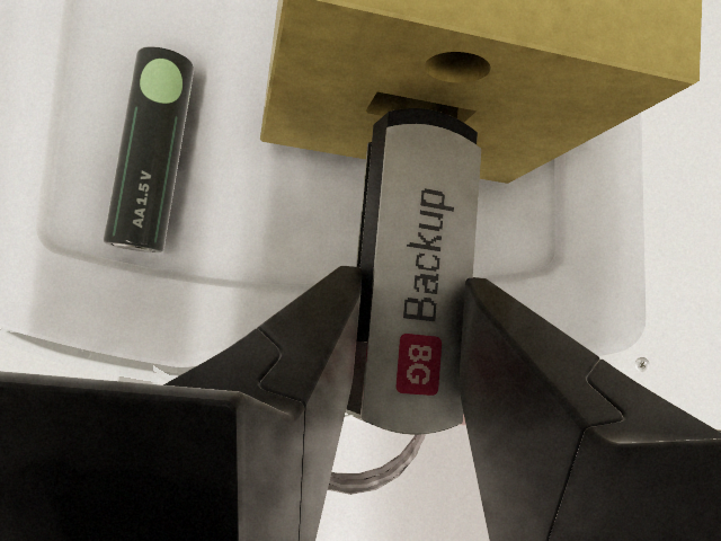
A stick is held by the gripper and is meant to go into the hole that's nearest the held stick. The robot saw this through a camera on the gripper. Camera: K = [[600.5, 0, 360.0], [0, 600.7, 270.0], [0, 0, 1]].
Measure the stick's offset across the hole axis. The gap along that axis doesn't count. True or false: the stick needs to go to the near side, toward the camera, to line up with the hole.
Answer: False
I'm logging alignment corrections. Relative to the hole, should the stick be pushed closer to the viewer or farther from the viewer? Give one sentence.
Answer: It should be pushed farther from the viewer.
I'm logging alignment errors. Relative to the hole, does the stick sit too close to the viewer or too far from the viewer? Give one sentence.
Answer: It sits too close to the viewer.
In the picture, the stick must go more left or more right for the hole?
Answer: More left
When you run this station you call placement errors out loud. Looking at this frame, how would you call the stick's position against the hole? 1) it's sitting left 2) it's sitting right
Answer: 2
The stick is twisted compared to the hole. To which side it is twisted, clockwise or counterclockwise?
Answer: Clockwise
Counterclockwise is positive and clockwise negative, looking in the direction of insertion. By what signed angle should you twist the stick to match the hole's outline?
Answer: +8°
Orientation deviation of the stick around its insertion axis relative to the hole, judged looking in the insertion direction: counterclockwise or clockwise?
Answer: clockwise
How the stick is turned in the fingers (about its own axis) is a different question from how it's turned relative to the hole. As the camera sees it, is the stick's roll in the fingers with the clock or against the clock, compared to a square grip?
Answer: with the clock
